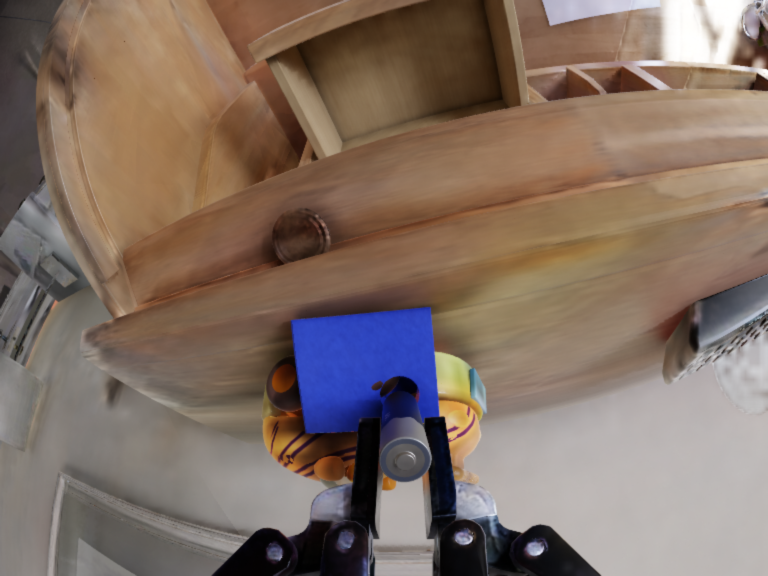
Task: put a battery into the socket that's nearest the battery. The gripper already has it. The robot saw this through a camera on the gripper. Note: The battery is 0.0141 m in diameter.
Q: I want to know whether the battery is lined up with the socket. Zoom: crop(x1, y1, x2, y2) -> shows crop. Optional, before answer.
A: crop(320, 350, 450, 480)
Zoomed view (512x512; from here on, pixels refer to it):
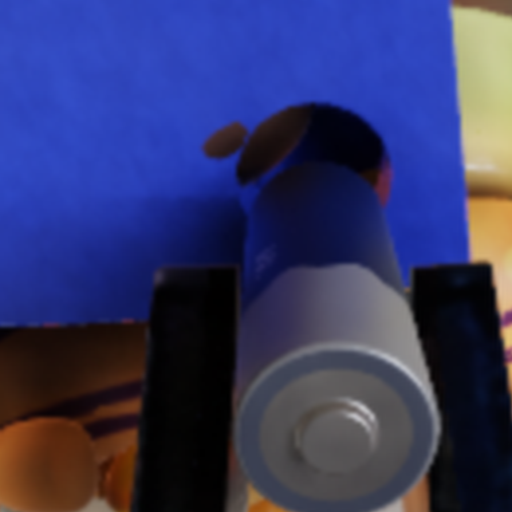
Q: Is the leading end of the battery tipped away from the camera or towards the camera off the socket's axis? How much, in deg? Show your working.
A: Leading end at (316, 226)
50 mm back along its center line: (335, 441)
If it were straight, that would be at (331, 452)
The difference has a component of 10.3 px towards the camera
At about 12.73 px/mm, that's 10.3 / 12.73 = 0.8 mm
Its back end leans asin(0.8 / 50) = 1° that way, so its leading end points away from the camera
So: away, 1°
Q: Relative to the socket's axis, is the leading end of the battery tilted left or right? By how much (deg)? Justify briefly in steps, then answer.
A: Leading end at (316, 226)
50 mm back along its center line: (335, 441)
If it were straight, that would be at (331, 452)
The difference has a component of 5.3 px right
At about 15.06 px/mm, that's 5.3 / 15.06 = 0.4 mm
Its back end leans asin(0.4 / 50) = 0° that way
So: 0°
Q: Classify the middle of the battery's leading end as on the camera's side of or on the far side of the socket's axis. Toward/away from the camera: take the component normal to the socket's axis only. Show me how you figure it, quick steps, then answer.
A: Leading end at (316, 226), socket at (314, 177)
Gap along the axis ≈ 2.0 mm
Pushed straight in, it lands at (316, 219)
Its miss has a component of 42.4 px away from the camera
Scale that way ≈ 9.11 px/mm
Offset = 42.4 / 9.11 = 4.7 mm
So: far side
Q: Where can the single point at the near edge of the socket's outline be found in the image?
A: (308, 102)
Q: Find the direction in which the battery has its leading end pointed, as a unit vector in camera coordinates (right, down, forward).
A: [0.02, 0.05, 1.00]
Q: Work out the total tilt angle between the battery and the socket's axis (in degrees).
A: 1°
